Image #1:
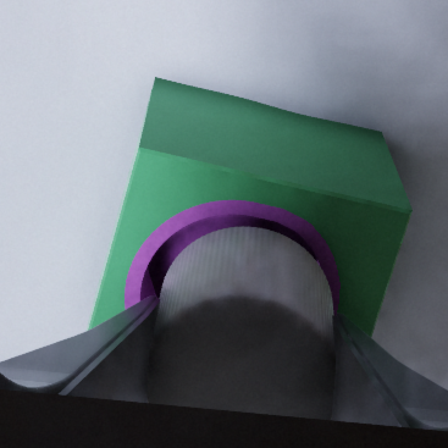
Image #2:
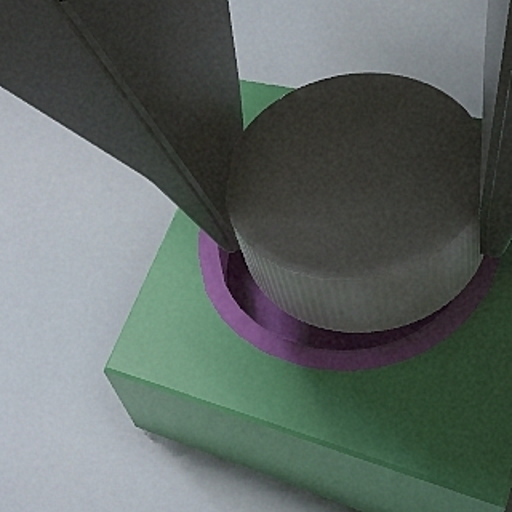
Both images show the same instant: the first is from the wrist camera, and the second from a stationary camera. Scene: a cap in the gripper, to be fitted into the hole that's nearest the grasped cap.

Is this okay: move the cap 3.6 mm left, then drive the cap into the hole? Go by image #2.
No. Swing the cap's back end 5 deg right, pivoting on its leading end. Then make that move, and push it straight in.
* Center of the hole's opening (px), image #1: (233, 298)
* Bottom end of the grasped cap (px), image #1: (249, 306)
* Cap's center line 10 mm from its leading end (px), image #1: (247, 348)
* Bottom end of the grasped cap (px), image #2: (365, 234)
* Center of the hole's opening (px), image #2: (341, 237)
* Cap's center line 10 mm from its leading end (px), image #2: (359, 201)
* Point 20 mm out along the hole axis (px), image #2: (338, 168)
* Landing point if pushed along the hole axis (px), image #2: (365, 240)
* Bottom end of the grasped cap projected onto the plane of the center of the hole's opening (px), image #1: (249, 299)
